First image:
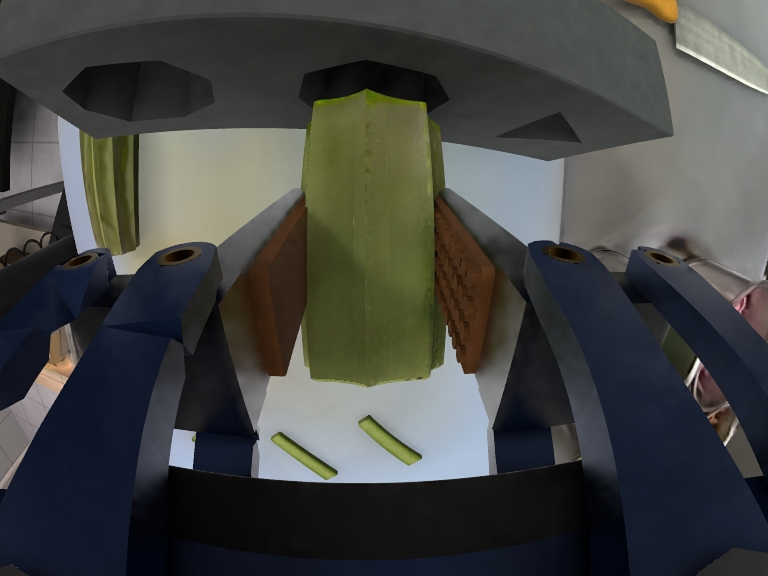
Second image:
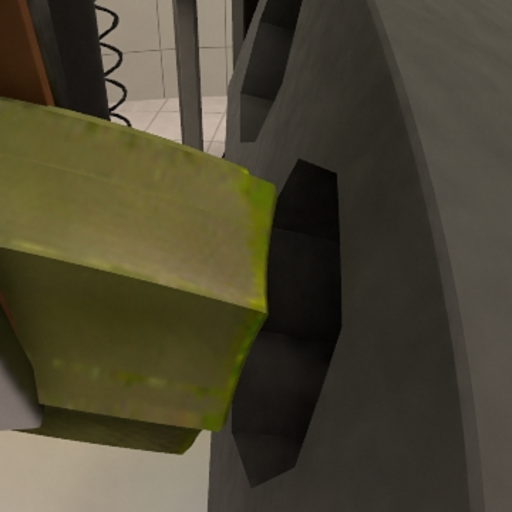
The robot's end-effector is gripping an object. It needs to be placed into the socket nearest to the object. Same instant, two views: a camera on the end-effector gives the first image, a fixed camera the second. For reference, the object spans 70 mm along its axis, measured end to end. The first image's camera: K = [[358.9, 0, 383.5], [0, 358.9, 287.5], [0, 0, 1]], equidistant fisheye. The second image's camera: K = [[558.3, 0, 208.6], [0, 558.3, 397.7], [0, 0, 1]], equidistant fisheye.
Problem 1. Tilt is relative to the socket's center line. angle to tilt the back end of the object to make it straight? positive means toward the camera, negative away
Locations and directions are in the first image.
-6.7°
